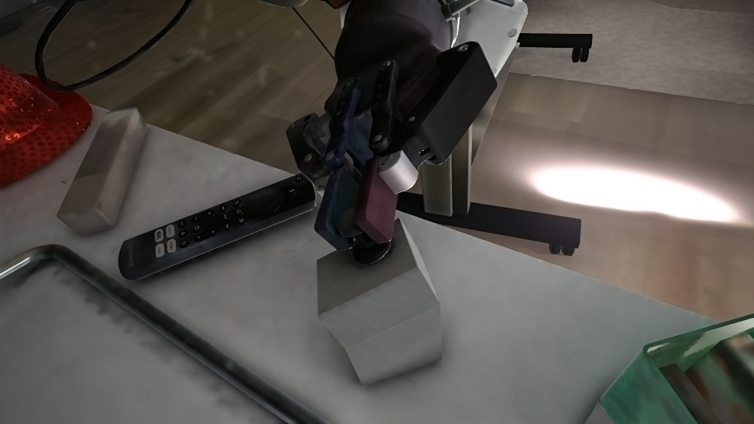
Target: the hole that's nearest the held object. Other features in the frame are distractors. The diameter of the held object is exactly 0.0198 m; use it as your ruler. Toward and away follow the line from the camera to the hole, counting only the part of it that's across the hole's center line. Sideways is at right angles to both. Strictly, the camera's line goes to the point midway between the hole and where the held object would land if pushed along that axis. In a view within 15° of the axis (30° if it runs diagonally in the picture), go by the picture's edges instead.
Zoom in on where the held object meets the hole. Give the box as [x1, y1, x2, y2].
[320, 190, 420, 290]
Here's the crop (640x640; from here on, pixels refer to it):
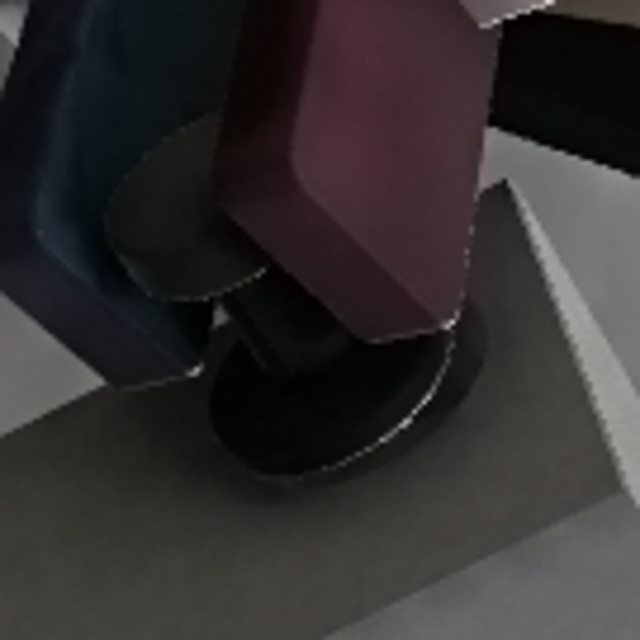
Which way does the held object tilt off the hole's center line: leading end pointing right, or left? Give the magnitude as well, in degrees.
0°
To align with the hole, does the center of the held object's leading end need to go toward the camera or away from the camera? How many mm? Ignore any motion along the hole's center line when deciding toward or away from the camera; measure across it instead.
Away, 1.0 mm
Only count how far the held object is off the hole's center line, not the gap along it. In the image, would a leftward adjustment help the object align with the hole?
No
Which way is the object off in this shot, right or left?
It's off to the left.
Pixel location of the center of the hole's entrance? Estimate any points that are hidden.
(360, 382)
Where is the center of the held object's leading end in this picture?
(338, 384)
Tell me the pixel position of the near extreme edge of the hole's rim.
(407, 452)
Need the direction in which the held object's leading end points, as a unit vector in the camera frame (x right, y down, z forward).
[0.46, 0.73, 0.51]
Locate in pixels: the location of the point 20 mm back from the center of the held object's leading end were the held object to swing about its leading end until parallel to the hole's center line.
(212, 193)
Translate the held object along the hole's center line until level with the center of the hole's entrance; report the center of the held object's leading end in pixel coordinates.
(348, 398)
